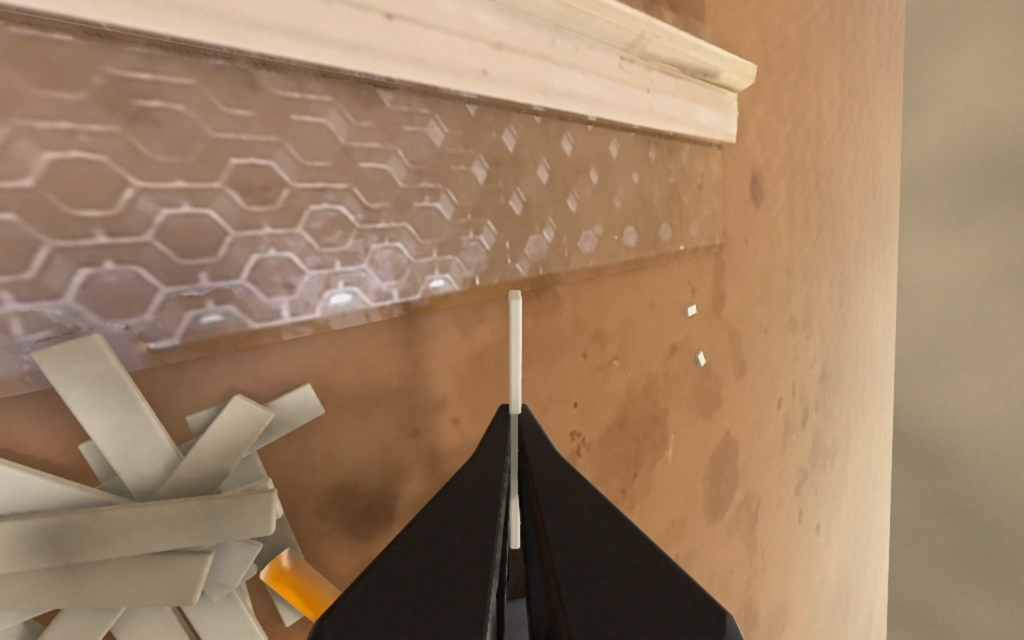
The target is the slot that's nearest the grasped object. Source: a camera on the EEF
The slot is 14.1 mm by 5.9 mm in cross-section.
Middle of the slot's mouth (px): (499, 564)
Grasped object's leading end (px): (514, 534)
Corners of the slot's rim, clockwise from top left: (492, 547), (508, 544), (508, 583), (490, 587)
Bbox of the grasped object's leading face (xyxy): [509, 520, 520, 550]
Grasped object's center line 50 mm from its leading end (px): (514, 409)
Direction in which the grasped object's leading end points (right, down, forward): [0.00, 0.95, 0.31]
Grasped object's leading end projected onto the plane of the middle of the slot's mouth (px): (515, 537)
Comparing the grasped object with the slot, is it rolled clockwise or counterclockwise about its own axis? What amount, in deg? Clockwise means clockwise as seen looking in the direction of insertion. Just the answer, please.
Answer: Clockwise, 1°
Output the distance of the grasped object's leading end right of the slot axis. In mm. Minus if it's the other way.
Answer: 7.6
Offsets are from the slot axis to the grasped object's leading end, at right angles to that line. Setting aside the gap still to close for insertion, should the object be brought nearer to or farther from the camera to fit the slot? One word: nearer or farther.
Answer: nearer
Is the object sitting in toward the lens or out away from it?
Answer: out
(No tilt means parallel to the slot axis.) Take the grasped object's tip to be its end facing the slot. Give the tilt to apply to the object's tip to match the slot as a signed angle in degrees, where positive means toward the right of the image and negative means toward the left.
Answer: +13°
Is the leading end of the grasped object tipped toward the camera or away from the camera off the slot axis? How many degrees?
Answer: Away, 9°
